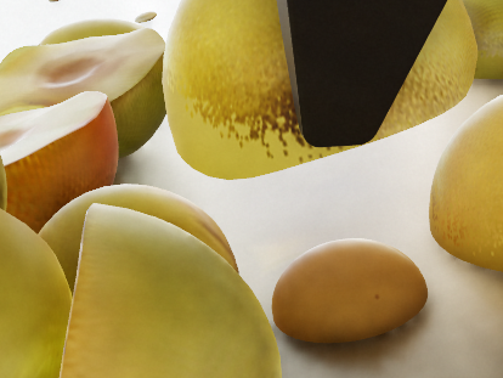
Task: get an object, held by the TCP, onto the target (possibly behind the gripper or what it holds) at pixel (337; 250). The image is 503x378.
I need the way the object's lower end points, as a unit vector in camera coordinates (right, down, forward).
[0.27, 0.79, 0.55]
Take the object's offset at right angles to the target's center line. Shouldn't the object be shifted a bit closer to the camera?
No
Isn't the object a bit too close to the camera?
Yes
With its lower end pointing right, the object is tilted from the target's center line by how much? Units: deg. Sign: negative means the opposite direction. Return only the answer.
4
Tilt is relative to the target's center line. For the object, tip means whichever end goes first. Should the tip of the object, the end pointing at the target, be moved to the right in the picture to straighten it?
No
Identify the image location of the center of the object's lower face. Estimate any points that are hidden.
(321, 99)
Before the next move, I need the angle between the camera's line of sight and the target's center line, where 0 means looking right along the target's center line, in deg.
62°
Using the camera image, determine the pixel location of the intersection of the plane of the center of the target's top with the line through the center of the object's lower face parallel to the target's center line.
(353, 253)
